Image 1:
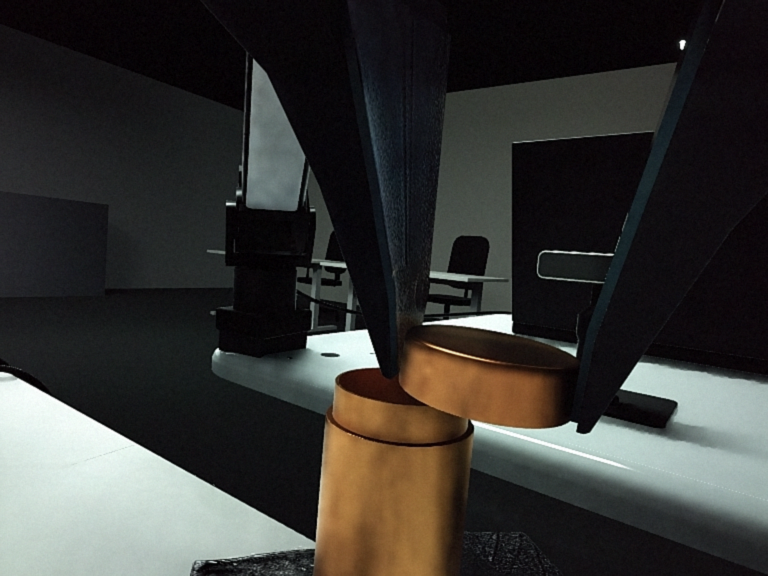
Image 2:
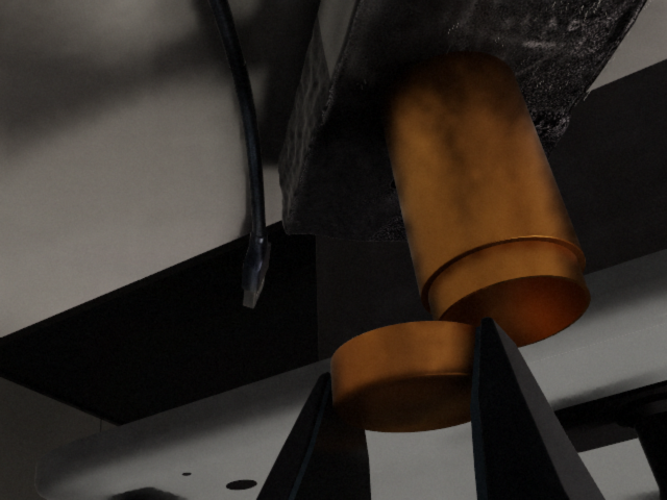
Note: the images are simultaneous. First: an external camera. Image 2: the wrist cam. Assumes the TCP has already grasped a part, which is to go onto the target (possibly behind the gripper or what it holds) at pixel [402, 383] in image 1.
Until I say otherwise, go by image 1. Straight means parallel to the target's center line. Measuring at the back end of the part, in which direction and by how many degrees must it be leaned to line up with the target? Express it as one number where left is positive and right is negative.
+3.9°

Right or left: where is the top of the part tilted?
right

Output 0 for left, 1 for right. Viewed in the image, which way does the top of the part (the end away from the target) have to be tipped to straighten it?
0

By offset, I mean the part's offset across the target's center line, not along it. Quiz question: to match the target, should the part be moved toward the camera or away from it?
Away from it

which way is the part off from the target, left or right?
right

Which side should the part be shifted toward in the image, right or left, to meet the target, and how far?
Left, 16.7 mm

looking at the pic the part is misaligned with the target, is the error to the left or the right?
to the right
